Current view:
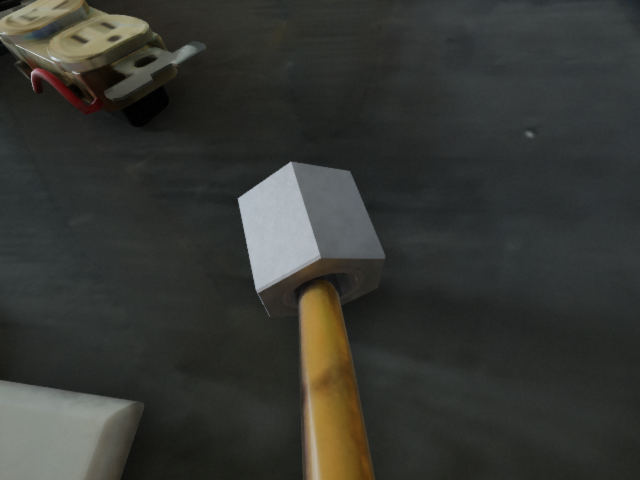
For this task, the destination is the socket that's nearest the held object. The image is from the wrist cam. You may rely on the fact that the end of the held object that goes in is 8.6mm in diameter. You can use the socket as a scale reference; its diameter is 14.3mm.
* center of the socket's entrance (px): (323, 290)
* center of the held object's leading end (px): (317, 290)
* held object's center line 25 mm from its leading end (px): (333, 426)
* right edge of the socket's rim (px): (358, 279)
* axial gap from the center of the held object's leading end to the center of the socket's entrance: 1.3 mm
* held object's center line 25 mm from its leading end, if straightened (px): (359, 432)
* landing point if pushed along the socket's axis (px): (316, 284)
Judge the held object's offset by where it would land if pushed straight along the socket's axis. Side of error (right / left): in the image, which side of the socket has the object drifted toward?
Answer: Left
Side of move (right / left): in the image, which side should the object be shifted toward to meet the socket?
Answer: Right
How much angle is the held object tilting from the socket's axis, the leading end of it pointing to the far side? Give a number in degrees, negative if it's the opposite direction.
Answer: 19
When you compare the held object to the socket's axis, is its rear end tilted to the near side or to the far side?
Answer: near side
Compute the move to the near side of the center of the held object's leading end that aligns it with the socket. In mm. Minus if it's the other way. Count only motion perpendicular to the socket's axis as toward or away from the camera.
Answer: -4.0
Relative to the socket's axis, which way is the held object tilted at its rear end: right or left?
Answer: left
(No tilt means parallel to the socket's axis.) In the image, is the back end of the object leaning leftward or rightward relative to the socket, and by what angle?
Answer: Leftward, 7°
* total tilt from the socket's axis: 20 deg
